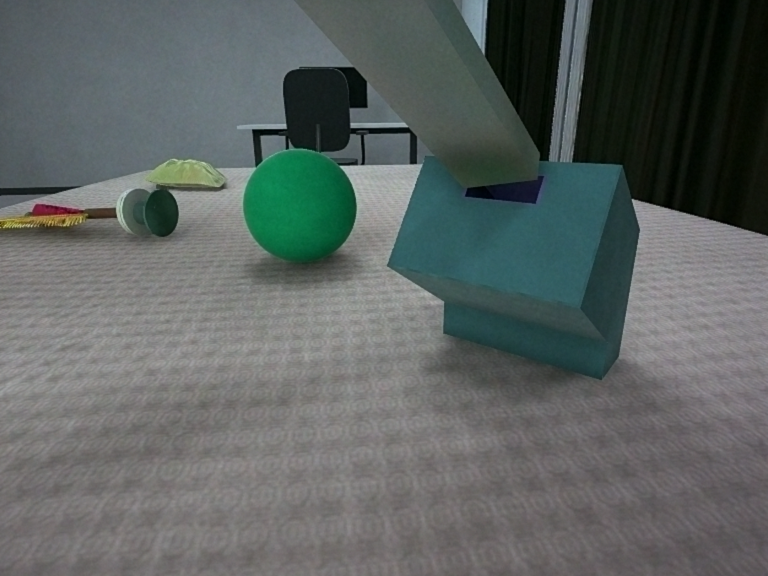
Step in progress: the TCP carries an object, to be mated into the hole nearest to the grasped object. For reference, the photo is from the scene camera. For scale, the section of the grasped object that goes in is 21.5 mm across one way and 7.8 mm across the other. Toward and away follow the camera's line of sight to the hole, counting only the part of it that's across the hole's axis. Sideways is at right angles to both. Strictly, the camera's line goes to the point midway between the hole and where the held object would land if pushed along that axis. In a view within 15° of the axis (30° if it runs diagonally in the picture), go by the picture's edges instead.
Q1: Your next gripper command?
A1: Twist the object 11° clockwise, as seen from its tail end. Move the object 2 mm left and 2 mm to the near side. Then push it straight in.
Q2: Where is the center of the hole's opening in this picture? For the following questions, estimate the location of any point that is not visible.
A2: (502, 186)
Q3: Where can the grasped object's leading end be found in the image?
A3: (500, 171)
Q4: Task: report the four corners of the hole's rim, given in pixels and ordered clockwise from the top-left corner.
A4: (473, 171), (544, 175), (535, 203), (464, 196)
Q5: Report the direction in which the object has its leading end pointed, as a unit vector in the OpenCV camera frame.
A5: [0.53, 0.28, 0.80]
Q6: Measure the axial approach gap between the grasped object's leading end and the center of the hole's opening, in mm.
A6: 4 mm
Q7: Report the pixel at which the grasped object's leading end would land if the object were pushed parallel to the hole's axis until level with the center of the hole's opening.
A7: (505, 179)
